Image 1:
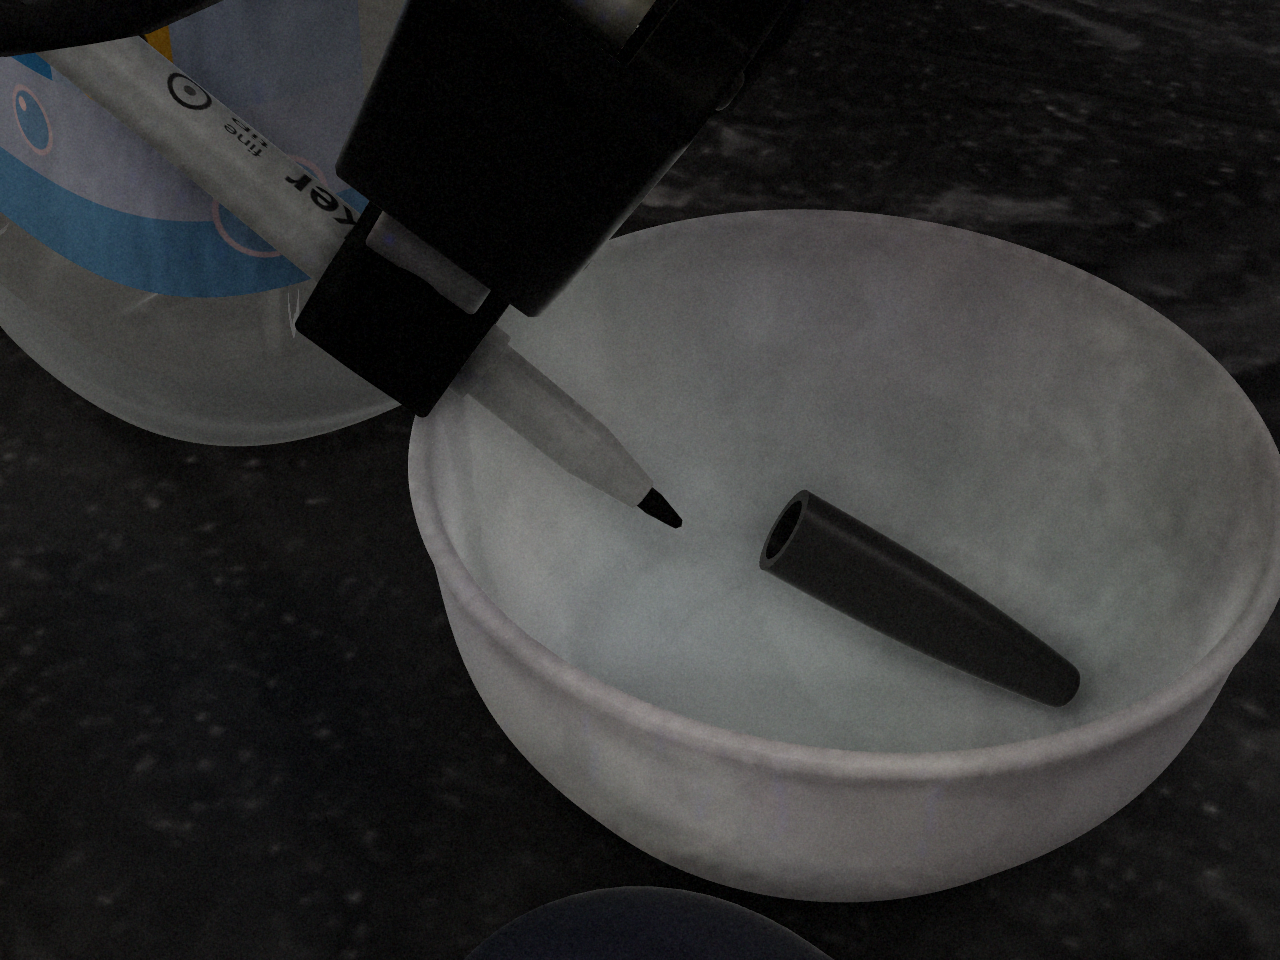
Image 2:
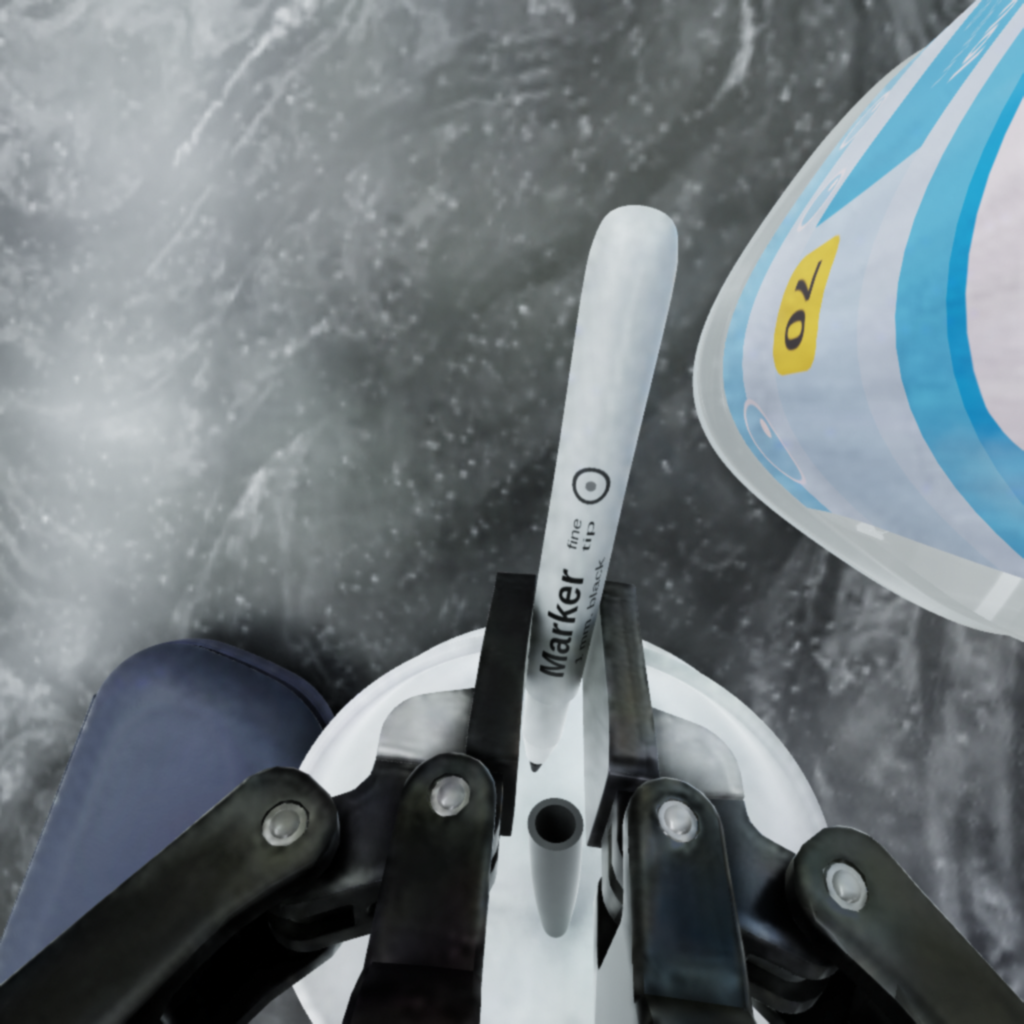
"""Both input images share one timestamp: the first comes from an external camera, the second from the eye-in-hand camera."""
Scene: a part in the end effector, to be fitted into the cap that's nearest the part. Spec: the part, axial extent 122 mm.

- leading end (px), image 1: x=681, y=526
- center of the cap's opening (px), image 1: x=783, y=529
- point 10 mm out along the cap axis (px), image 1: x=723, y=495
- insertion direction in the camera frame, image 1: [0.86, 0.48, 0.18]
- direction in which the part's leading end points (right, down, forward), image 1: [0.77, 0.62, 0.17]
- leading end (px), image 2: x=534, y=770
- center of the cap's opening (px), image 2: x=555, y=823
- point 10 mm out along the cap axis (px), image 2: x=555, y=797
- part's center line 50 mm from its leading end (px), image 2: x=561, y=631
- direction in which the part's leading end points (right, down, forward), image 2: [-0.07, 0.74, 0.67]
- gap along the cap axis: 13.3 mm
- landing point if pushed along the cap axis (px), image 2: x=535, y=804
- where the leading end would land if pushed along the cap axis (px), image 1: x=762, y=571
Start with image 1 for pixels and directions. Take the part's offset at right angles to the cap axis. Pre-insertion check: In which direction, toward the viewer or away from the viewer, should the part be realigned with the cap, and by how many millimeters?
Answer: Away from the viewer, 0.8 mm
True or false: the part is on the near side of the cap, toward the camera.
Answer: True
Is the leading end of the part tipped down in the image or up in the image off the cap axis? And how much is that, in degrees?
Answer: down, 10 deg
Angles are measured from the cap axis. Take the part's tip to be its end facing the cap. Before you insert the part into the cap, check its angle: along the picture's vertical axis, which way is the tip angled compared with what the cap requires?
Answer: Down
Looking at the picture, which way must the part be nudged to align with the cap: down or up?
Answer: Up
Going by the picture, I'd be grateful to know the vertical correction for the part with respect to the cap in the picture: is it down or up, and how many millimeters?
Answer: Up, 6.6 mm
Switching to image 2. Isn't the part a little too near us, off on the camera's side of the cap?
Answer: No
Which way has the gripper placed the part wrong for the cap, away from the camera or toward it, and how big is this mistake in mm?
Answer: Away from the camera, 4.8 mm.
